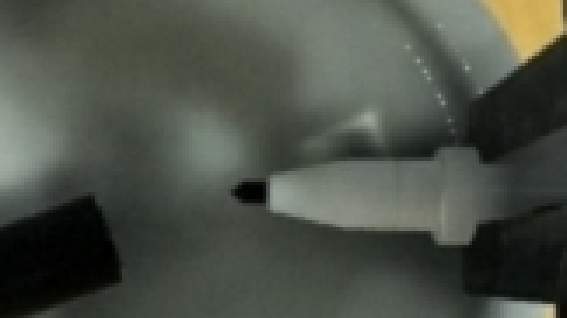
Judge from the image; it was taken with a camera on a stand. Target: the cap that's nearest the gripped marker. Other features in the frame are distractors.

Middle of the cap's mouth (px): [109, 236]
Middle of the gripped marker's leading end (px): [229, 191]
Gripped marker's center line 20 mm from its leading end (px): [426, 195]
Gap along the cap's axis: 13.1 mm
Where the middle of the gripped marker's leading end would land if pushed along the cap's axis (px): [111, 236]
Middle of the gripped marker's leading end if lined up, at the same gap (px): [232, 190]

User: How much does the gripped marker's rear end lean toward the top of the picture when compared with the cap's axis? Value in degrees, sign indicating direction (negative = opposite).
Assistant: -21.5

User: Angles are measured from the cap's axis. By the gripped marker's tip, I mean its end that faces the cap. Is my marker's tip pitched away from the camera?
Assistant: Yes.

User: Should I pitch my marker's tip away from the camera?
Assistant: No.
